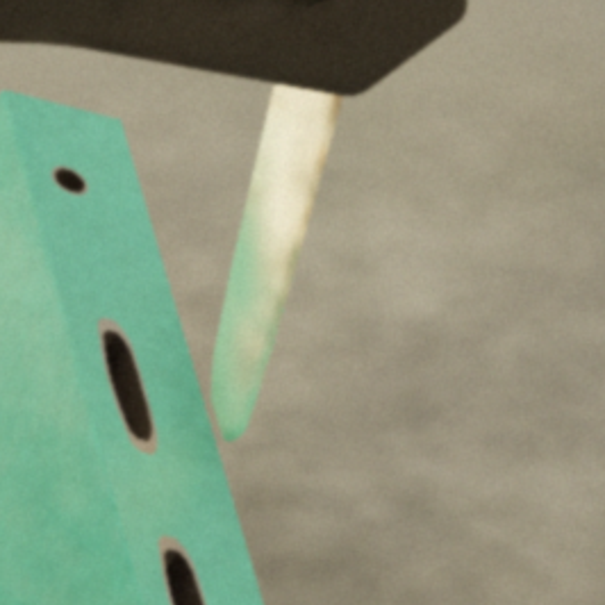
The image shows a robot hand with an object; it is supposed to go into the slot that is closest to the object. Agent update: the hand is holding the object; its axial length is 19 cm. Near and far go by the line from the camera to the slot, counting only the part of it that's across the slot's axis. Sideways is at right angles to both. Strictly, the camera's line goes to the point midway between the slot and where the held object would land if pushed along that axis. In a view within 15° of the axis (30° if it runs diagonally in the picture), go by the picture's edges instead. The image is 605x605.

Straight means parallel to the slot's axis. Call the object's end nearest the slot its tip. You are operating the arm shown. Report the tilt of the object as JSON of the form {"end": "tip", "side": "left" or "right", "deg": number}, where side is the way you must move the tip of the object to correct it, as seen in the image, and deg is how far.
{"end": "tip", "side": "left", "deg": 15}
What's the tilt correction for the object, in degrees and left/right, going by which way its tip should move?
15° left
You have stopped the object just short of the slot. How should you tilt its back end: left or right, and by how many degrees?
Right, 15°
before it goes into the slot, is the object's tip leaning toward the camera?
no
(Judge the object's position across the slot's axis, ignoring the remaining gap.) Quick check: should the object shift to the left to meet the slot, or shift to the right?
It should shift to the left.
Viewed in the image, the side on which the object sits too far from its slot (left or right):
Right
